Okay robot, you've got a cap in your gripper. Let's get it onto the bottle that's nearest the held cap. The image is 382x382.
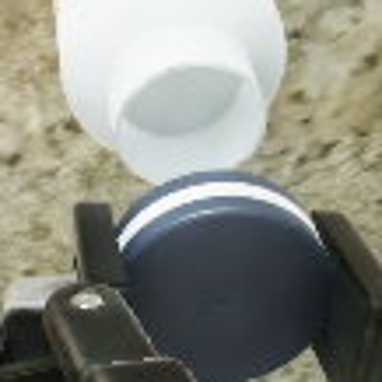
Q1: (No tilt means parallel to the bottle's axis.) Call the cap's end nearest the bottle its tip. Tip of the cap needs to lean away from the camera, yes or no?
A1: No
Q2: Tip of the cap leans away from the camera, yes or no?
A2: Yes
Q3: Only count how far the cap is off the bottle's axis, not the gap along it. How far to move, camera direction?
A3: 10 mm toward the camera.
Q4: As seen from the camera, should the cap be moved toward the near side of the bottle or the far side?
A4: near
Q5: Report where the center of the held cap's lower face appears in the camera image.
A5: [210, 259]
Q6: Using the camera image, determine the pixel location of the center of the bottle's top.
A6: [190, 127]
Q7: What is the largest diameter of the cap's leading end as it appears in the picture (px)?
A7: 212 px
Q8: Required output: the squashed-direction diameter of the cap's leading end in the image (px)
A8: 170 px
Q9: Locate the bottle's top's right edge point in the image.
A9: [266, 106]
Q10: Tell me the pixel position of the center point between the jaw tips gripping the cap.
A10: [204, 251]
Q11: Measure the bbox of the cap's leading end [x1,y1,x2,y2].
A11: [106, 168, 316, 340]
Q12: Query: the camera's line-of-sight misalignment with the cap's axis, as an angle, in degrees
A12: 35°
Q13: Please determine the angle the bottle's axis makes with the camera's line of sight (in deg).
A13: 37°
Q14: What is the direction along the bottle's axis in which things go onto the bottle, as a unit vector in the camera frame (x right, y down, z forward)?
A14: [-0.03, -0.67, 0.74]
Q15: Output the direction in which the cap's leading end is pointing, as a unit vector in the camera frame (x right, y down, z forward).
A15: [0.03, -0.54, 0.84]
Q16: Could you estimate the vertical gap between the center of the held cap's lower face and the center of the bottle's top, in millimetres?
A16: 29 mm
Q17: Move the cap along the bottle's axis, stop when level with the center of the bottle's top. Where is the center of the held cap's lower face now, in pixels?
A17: [186, 168]
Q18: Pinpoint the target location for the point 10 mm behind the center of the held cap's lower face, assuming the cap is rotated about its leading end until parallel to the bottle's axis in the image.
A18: [219, 297]
